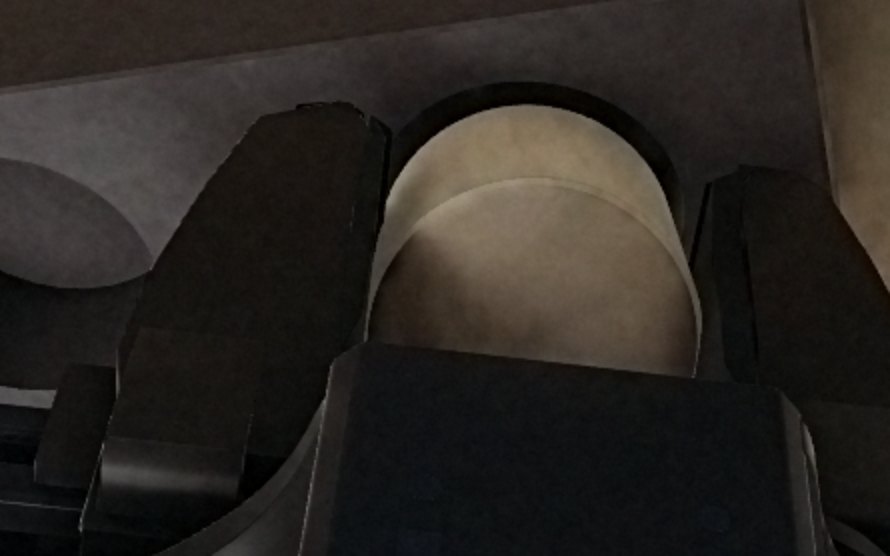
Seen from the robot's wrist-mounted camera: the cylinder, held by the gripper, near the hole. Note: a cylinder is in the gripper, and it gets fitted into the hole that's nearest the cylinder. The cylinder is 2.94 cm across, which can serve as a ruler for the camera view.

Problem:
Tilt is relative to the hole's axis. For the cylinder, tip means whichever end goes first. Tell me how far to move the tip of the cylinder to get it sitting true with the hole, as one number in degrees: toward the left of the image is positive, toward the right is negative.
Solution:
-3°
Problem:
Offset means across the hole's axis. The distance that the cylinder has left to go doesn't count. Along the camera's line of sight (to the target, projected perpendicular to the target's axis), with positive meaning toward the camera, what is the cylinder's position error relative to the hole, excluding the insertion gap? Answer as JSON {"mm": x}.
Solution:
{"mm": 1.7}
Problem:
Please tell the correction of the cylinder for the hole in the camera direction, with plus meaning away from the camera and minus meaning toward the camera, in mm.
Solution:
+1.7 mm
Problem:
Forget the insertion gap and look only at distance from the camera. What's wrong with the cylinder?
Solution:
Too close to the camera.
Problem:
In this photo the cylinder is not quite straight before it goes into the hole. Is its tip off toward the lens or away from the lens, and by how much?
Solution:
Away from the lens, 22°
